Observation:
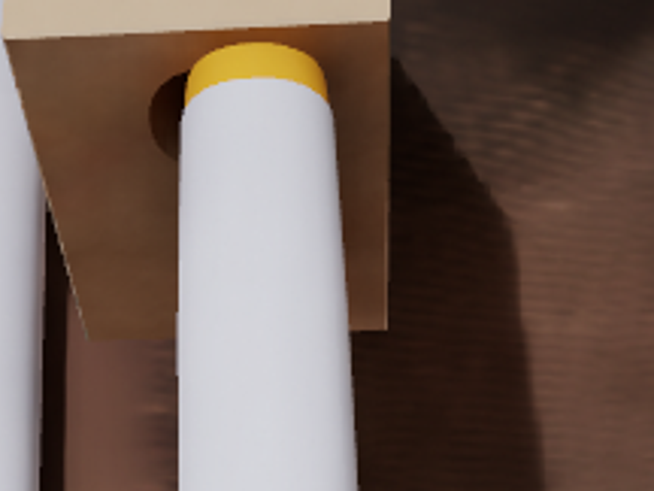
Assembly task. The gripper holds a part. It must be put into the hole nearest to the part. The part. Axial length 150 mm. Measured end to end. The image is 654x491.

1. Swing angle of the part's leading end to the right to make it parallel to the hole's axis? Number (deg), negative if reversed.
1
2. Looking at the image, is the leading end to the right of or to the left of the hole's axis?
right
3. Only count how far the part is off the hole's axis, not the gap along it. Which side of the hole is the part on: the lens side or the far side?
the lens side
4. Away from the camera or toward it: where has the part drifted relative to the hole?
Toward it
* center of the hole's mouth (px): (229, 121)
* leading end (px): (256, 87)
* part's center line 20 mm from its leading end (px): (260, 244)
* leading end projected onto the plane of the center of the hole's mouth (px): (256, 82)
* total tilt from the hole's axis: 1°
